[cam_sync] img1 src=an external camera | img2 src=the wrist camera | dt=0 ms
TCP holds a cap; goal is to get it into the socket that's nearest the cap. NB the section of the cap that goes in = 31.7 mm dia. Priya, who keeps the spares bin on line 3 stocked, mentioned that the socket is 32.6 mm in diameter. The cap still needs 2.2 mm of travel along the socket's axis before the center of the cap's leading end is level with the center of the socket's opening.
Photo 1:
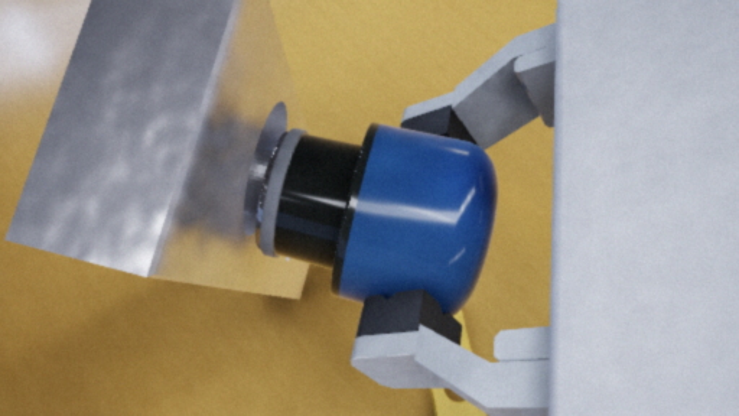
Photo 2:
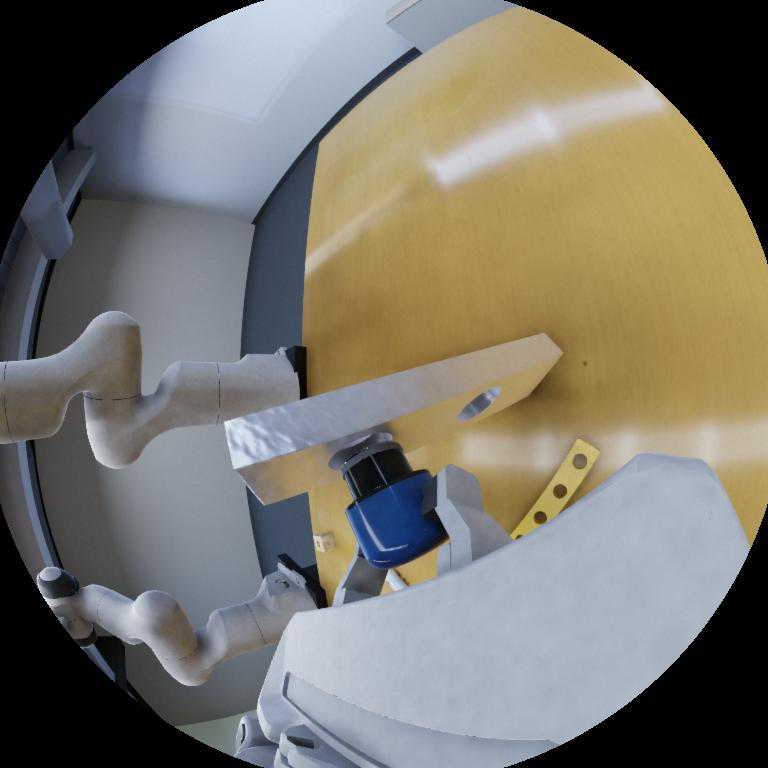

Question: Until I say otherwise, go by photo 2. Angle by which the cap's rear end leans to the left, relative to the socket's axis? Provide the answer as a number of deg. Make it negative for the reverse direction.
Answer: 1
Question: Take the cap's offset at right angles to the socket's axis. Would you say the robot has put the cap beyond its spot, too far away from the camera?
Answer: Yes
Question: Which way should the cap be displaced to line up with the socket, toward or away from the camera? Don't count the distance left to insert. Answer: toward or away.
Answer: toward
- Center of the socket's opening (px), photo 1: (266, 169)
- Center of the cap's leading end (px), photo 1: (273, 190)
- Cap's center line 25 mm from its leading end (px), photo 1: (373, 213)
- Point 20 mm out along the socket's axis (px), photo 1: (348, 189)
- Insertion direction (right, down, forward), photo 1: [-0.97, -0.25, 0.03]
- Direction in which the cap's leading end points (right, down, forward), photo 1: [-0.97, -0.23, 0.04]
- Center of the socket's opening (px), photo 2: (361, 452)
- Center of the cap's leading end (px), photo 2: (369, 457)
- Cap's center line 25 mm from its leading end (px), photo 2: (393, 503)
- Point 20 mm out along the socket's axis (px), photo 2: (380, 490)
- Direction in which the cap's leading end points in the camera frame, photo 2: [-0.44, -0.73, 0.52]
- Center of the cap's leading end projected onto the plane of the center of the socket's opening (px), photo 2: (367, 453)
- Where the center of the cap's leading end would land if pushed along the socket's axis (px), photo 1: (264, 187)
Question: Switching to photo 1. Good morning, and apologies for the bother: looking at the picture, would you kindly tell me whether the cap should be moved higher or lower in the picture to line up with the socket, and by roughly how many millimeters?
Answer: Higher, by 4 mm
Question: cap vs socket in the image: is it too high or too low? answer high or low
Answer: low
